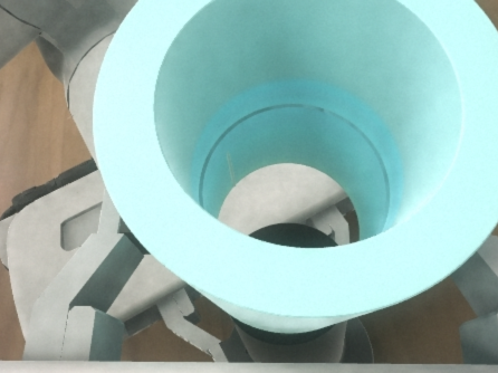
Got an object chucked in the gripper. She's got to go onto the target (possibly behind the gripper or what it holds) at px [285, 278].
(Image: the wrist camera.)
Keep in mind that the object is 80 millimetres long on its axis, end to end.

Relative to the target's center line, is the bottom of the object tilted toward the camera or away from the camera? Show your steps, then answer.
If it were straight, the object would be seen about 30° from end-on
It's seen about 14° from end-on
Its top leans 30 - 14 = 16° toward the camera, so its bottom points away from the camera
Answer: Away
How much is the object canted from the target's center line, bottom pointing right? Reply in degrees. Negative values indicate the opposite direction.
-3
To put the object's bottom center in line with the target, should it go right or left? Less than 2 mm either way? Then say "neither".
Left
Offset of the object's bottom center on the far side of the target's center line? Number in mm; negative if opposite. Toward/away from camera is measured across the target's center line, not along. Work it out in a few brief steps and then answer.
Bottom at [287, 229], target at [285, 278]
Gap along the axis ≈ 16.1 mm
Pushed straight on, it lands at [290, 252]
Its miss has a component of 25.3 px away from the camera
Scale that way ≈ 2.66 px/mm
Offset = 25.3 / 2.66 = 9.5 mm
Answer: 9.5
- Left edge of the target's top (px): [219, 286]
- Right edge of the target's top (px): [352, 271]
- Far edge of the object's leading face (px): [278, 138]
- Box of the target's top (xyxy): [220, 221, 352, 344]
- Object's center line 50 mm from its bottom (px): [296, 171]
